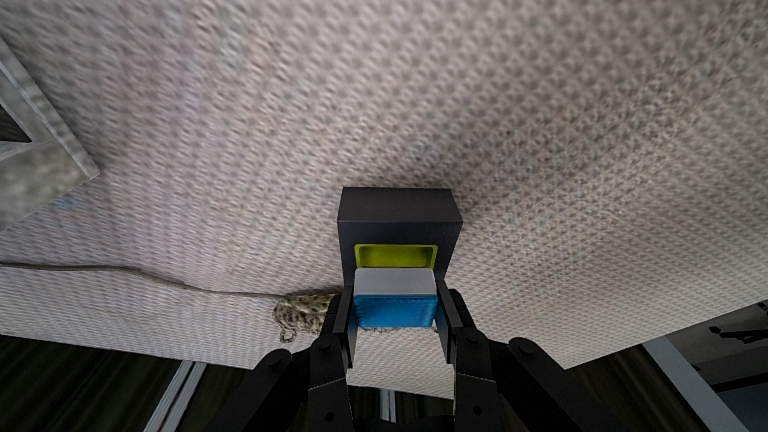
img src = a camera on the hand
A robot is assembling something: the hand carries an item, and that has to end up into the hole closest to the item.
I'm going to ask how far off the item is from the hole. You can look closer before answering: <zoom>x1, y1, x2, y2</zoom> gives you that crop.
<zoom>300, 160, 470, 330</zoom>
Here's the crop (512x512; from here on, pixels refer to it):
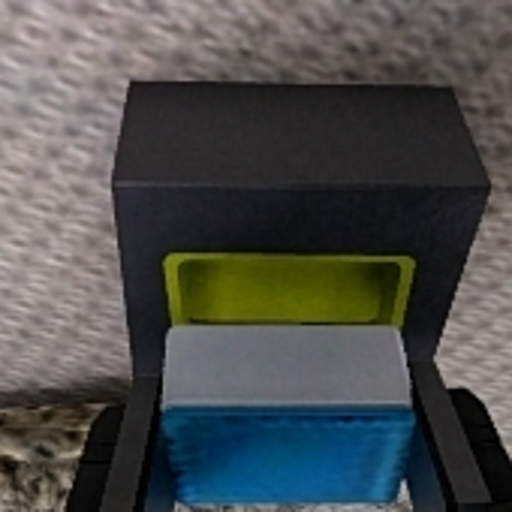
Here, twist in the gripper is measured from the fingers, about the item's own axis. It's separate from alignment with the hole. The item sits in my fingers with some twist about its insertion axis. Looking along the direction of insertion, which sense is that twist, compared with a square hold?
Clockwise
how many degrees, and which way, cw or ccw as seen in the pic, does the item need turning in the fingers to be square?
5° ccw
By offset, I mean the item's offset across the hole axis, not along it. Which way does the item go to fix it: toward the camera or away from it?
Away from the camera, 3 mm.
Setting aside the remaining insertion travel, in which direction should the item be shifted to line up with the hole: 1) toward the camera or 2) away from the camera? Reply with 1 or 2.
2
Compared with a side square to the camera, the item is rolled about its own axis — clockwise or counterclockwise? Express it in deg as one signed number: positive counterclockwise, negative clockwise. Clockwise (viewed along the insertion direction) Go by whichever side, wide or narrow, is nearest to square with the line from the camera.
-5
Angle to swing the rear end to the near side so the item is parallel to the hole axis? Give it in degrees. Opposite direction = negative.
0
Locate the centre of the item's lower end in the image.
(282, 371)
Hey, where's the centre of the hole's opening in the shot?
(287, 314)
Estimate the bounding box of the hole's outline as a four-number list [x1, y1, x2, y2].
[177, 259, 408, 361]
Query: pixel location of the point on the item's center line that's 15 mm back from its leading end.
(286, 440)
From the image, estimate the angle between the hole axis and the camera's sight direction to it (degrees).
52 degrees
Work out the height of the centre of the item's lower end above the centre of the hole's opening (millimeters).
16 mm
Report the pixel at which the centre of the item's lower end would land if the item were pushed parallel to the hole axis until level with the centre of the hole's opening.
(278, 307)
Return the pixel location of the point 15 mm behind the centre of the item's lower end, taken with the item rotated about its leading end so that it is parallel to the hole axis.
(287, 440)
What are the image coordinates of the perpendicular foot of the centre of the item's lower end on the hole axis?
(292, 379)
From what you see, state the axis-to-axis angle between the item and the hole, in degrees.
0 degrees
